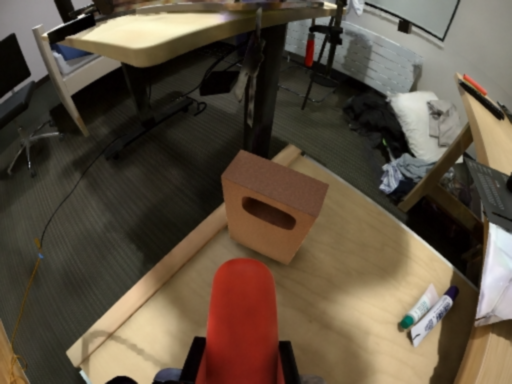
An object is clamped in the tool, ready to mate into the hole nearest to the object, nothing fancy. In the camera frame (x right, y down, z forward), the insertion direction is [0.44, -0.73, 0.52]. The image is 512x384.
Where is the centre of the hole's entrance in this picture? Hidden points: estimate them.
[267, 213]
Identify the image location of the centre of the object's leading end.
[244, 258]
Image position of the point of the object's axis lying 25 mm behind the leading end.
[243, 302]
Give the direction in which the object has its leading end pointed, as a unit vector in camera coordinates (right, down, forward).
[0.02, -0.92, 0.40]
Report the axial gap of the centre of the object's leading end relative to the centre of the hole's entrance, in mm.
29.8
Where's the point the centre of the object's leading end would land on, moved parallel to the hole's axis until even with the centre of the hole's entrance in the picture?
[266, 217]
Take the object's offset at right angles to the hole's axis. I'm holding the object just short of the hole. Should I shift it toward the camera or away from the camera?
I should shift it toward the camera.
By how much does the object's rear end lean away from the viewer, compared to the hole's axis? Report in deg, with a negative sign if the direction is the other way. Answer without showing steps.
7.9
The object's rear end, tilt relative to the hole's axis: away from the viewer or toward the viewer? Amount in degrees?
7.9° away
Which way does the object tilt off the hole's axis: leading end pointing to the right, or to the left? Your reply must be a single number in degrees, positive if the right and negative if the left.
-25.9
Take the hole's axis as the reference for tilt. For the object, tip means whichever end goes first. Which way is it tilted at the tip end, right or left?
left
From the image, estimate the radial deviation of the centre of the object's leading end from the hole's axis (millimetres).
4.6
